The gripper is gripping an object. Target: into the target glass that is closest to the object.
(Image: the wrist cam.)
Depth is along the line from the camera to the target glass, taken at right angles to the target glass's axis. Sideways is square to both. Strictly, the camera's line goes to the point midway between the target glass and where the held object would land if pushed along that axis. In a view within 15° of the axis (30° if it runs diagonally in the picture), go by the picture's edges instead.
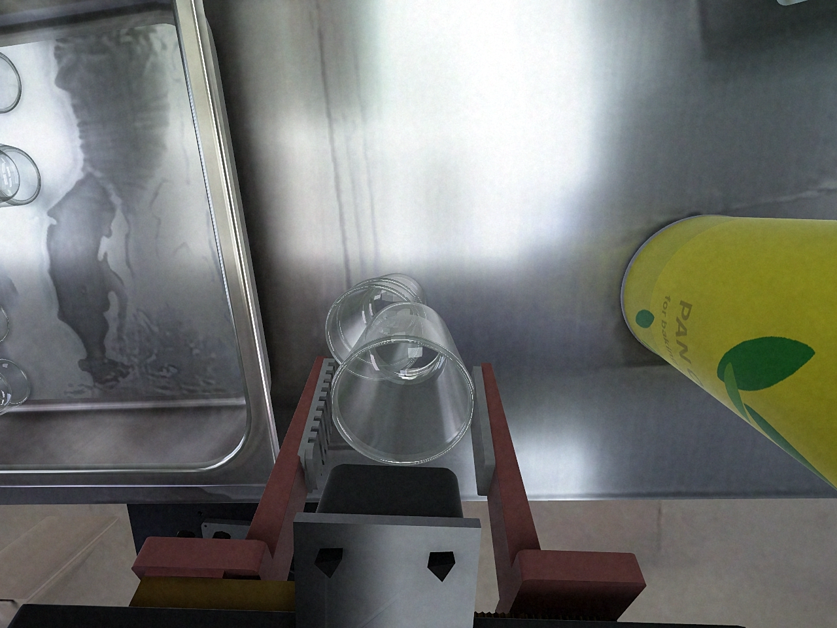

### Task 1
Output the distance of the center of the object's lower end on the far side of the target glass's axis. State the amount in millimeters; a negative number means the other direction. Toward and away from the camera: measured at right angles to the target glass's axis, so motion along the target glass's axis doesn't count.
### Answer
-10.8

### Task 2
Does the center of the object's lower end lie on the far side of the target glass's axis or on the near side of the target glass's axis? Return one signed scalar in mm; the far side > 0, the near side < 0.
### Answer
-10.8

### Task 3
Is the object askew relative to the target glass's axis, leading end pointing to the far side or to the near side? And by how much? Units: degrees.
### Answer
2° to the near side

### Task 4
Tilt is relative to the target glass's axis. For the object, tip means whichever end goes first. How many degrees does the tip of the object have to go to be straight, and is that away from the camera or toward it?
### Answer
2°, away from the camera

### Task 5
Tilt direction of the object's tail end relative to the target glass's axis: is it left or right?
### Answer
right

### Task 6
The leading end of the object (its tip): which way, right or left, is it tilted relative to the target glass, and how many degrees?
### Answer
Left, 8°

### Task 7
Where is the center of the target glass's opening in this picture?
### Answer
[373, 334]

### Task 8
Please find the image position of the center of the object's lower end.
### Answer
[407, 339]

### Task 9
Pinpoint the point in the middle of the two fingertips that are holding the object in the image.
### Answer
[403, 379]

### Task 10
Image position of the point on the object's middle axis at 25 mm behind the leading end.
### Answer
[405, 362]

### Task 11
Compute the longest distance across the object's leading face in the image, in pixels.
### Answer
82

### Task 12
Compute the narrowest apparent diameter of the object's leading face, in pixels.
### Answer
75

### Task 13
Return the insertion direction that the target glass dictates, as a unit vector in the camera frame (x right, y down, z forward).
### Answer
[0.11, -0.24, 0.97]

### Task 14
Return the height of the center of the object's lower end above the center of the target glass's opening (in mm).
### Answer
11.2

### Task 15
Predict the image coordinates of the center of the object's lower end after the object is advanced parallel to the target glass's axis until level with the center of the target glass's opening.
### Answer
[410, 332]
